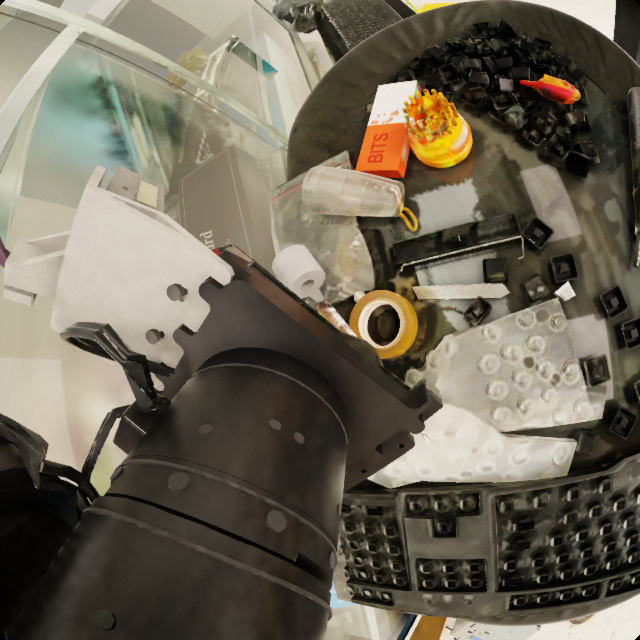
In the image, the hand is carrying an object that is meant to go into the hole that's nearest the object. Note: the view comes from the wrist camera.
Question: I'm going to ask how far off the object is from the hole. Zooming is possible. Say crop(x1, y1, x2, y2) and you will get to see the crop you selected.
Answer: crop(260, 250, 370, 360)
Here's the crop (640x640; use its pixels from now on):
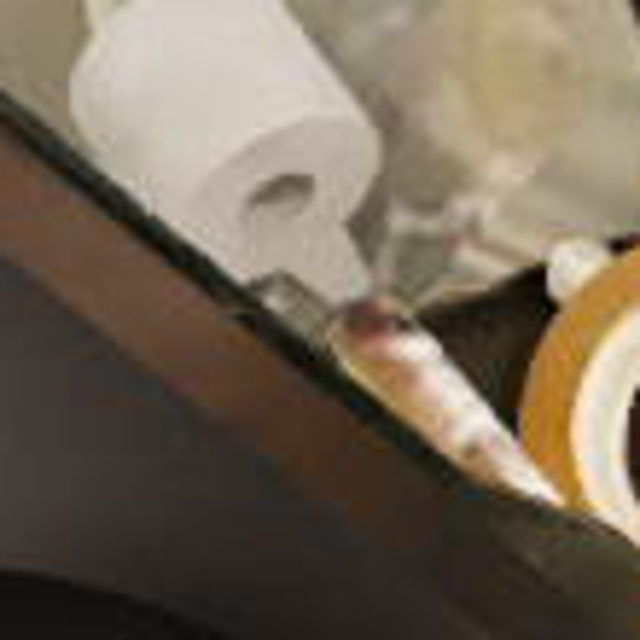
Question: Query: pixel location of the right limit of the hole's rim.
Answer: (312, 178)
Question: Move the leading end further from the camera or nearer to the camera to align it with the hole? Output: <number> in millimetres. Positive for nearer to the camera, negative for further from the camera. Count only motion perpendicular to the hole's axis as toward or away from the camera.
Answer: -7
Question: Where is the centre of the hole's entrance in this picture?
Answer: (274, 204)
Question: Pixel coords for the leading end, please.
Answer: (357, 318)
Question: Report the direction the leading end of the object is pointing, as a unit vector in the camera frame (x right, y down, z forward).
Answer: [-0.55, -0.72, 0.42]
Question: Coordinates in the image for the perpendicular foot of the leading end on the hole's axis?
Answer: (368, 343)
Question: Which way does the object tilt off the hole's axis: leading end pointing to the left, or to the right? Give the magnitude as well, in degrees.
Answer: left, 4 deg
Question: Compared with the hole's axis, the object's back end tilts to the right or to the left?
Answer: right
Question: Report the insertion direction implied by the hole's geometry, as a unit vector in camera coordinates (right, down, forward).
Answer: [-0.50, -0.76, 0.41]
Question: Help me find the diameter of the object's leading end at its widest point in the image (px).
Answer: 77 px
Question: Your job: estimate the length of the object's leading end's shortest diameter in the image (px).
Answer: 35 px
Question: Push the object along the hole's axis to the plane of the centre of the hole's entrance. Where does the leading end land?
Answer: (261, 177)
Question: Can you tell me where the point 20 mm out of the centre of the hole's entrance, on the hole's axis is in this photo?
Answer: (351, 317)
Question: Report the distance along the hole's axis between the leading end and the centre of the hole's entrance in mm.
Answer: 24 mm
